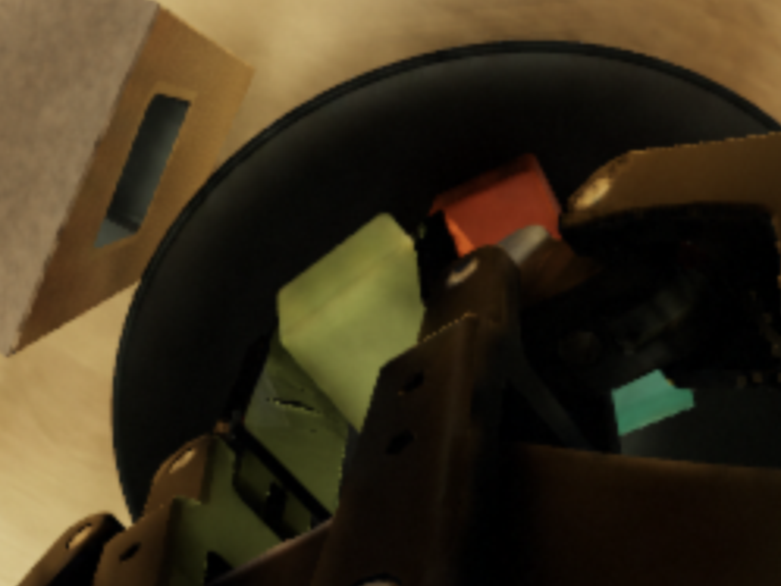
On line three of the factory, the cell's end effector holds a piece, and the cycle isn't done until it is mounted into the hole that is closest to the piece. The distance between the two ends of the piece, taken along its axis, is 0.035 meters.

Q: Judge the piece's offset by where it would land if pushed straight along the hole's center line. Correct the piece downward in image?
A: No
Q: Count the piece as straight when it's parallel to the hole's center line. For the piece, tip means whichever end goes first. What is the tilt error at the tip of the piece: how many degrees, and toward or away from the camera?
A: 14° toward the camera
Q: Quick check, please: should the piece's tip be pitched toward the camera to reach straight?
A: No
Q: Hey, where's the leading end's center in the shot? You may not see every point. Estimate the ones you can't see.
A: (334,269)
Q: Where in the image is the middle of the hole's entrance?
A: (144,170)
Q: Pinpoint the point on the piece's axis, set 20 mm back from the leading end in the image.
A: (402,347)
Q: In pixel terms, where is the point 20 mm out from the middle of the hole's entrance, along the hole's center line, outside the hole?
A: (242,217)
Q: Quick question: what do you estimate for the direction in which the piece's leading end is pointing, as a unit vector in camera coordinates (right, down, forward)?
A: [-0.64, -0.77, -0.08]
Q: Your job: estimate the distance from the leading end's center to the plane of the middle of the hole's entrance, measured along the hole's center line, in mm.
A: 39.0 mm
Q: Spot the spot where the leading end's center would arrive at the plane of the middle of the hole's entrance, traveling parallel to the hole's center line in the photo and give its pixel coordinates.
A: (141,178)
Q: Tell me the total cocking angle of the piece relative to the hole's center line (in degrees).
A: 27°
